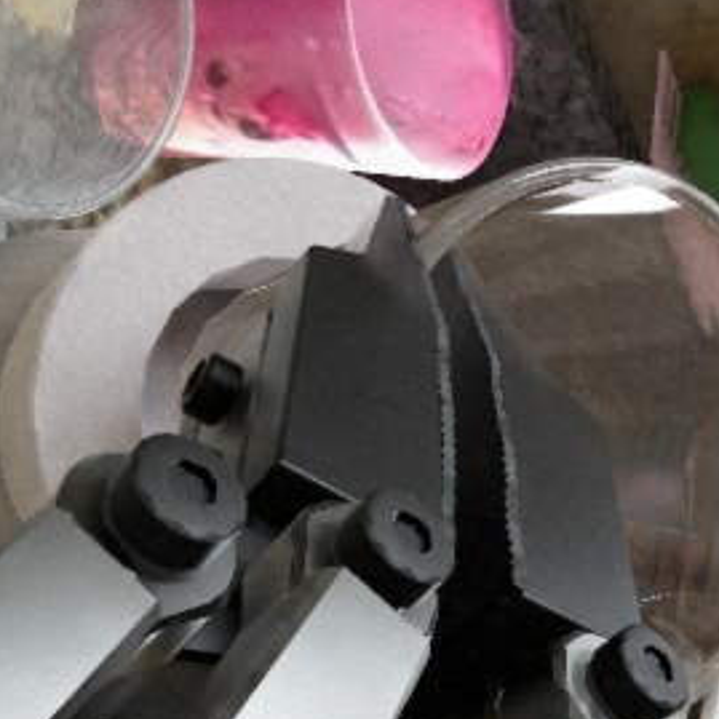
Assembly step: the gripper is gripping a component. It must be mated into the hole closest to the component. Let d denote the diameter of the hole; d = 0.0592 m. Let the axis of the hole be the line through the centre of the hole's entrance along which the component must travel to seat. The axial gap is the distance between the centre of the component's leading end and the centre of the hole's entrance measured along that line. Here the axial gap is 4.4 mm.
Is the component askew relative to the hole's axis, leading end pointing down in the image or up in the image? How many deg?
6° up
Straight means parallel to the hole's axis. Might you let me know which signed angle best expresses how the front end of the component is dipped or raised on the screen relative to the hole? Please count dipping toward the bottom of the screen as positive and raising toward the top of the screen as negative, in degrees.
-6°
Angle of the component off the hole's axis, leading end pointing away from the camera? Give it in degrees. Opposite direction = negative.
1
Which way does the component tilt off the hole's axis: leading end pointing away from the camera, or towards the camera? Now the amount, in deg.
1° away
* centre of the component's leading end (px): [302, 413]
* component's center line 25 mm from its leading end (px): [359, 422]
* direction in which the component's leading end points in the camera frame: [-0.38, 0.00, 0.93]
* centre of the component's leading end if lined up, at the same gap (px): [301, 410]
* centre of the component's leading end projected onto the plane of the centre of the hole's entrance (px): [293, 414]
